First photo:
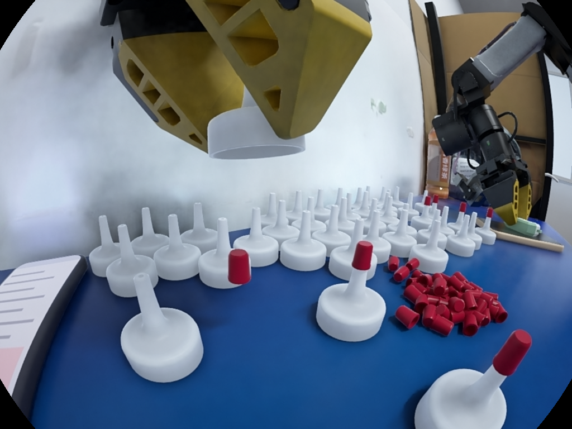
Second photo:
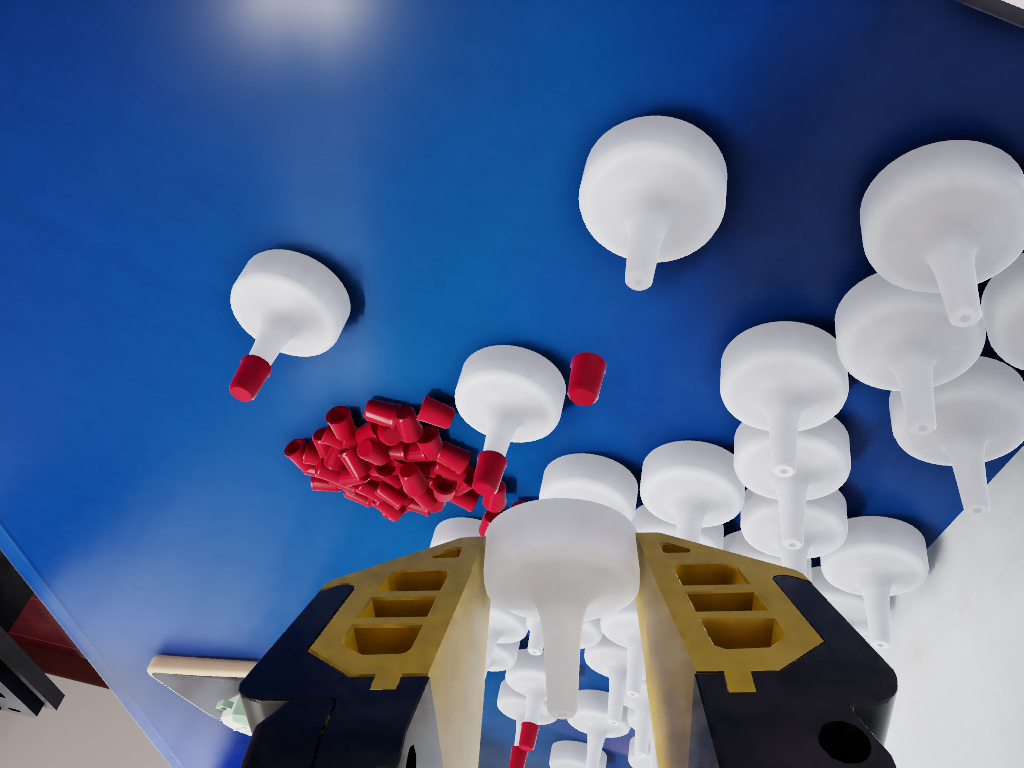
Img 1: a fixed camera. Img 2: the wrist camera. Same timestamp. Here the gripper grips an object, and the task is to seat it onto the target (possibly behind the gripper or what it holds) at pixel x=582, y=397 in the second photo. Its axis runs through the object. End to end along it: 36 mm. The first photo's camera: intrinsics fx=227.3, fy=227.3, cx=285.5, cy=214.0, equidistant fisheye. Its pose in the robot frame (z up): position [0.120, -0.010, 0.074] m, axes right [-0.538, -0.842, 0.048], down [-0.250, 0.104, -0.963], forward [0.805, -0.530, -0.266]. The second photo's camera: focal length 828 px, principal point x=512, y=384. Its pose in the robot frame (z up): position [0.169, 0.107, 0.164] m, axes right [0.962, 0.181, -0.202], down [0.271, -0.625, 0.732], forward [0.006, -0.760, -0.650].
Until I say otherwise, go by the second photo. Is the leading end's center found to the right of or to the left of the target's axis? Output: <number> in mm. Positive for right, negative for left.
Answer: 1.4
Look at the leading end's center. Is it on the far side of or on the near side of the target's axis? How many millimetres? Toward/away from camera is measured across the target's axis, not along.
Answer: 8.0 mm to the far side
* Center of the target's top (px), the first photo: x=238, y=252
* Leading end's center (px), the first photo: x=257, y=153
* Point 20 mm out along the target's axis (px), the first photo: x=237, y=194
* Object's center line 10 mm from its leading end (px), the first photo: x=255, y=124
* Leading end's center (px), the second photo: x=561, y=540
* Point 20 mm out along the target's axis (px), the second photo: x=568, y=467
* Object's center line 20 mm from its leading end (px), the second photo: x=561, y=630
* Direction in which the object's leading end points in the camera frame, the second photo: [0.03, -0.75, 0.66]
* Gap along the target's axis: 32.9 mm
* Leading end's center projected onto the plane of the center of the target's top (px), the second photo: x=584, y=420
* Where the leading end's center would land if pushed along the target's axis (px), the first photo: x=255, y=245
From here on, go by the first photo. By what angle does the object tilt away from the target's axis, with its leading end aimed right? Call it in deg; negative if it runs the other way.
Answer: 5.2
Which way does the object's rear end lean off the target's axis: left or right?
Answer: Left
